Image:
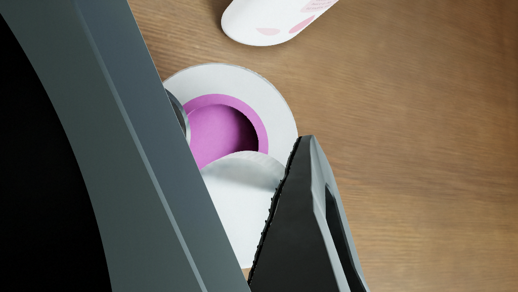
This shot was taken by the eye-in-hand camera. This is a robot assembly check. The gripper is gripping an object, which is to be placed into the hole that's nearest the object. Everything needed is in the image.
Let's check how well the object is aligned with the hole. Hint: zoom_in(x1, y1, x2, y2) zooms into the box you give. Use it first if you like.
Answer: zoom_in(120, 32, 380, 292)
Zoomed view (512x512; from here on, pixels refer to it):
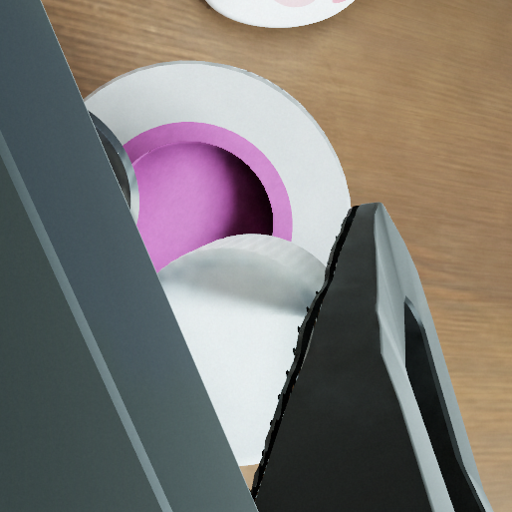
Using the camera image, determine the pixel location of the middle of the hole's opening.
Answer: (190, 225)
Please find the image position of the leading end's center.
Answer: (254, 333)
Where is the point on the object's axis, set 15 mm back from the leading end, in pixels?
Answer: (227, 357)
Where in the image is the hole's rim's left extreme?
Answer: (106, 224)
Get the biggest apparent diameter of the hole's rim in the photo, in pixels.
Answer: 167 px
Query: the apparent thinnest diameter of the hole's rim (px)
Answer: 163 px
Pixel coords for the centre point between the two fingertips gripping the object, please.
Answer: (247, 307)
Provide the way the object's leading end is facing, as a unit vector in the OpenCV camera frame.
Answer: [0.22, -0.10, 0.97]
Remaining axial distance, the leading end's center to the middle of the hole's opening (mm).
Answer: Hard to tell from nearly end-on: probably 25 to 43 mm. A side view would help.
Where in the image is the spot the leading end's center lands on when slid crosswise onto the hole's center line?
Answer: (164, 264)
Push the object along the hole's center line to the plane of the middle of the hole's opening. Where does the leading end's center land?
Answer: (261, 280)
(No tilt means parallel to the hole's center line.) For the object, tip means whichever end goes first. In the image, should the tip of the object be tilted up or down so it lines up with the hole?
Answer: up
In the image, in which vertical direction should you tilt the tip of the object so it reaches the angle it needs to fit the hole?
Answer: Up
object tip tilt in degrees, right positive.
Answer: 12
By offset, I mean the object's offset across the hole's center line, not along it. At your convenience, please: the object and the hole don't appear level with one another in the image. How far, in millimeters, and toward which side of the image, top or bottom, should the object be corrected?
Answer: Toward the top, 11 mm
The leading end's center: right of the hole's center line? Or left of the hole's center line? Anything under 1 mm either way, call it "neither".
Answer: Right
